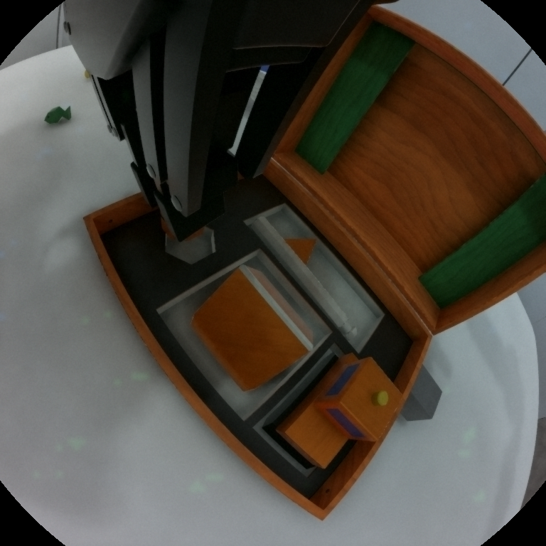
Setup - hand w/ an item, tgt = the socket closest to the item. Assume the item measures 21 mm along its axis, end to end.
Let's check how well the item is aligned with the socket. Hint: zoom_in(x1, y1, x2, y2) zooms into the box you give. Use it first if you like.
zoom_in(120, 170, 250, 300)
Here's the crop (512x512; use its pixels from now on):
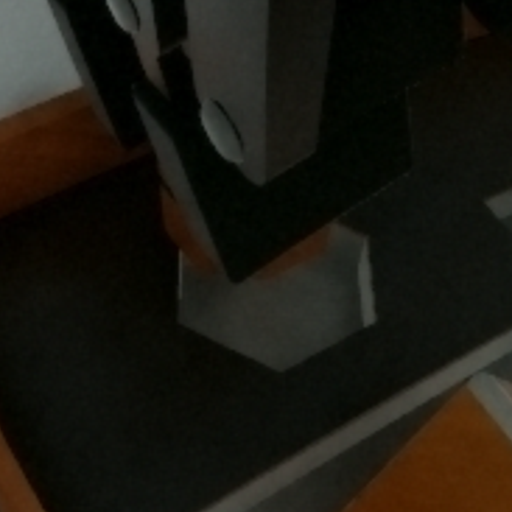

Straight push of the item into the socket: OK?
Not yet. Swing the item's top 5° right and 7° towards the camera, pivoting on its lower end. Shift the item 2.8 mm right and 4.3 mm towards the camera. Then push it straight in.

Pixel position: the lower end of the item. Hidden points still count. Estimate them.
(251,221)

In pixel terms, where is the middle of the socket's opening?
(276,274)

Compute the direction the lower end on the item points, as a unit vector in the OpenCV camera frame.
[-0.25, 0.59, 0.77]

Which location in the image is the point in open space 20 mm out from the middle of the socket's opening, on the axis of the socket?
(298,116)

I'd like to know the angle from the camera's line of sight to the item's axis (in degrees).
47°

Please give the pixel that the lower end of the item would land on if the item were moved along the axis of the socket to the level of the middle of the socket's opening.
(250,235)

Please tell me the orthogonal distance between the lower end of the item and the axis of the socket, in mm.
5.1 mm
